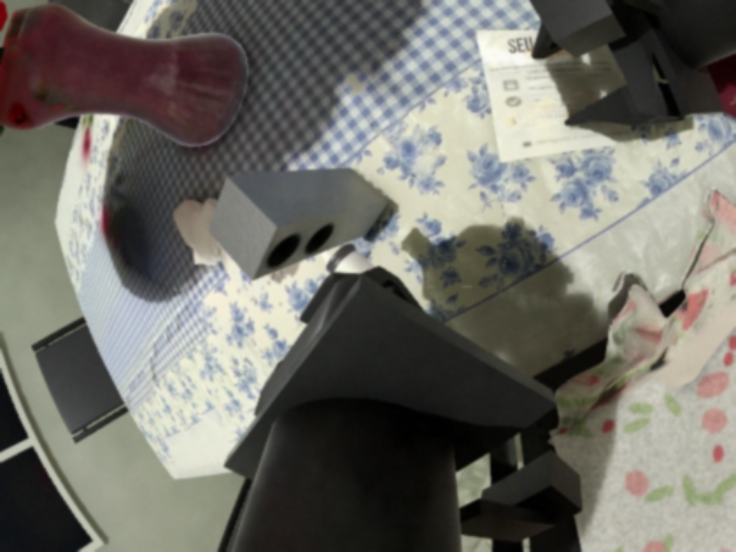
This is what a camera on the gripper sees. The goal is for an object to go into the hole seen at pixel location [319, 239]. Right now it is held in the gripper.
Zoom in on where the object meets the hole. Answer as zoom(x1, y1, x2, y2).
zoom(240, 160, 390, 310)
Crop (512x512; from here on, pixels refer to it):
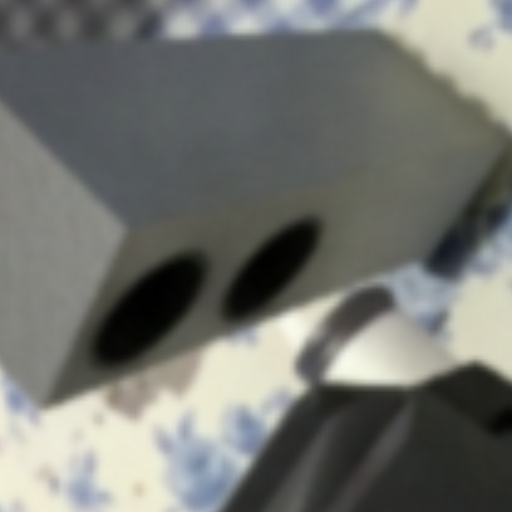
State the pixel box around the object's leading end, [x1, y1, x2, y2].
[291, 281, 383, 376]
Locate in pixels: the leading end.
(338, 329)
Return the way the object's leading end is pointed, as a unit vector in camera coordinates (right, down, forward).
[-0.72, -0.67, 0.20]
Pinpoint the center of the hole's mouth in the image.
(272, 269)
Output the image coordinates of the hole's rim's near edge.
(256, 254)
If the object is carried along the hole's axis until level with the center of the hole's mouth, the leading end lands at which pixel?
(254, 251)
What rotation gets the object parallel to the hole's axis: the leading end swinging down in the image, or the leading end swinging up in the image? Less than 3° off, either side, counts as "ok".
ok
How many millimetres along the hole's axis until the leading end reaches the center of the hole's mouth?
20 mm
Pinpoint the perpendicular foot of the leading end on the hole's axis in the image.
(351, 344)
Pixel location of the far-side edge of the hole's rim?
(287, 283)
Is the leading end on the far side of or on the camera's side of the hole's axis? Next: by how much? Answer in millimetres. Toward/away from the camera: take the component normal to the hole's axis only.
Hard to tell from this view: somewhere between 16 mm to the camera's side and 5 mm to the camera's side. A closer look or another angle would help.
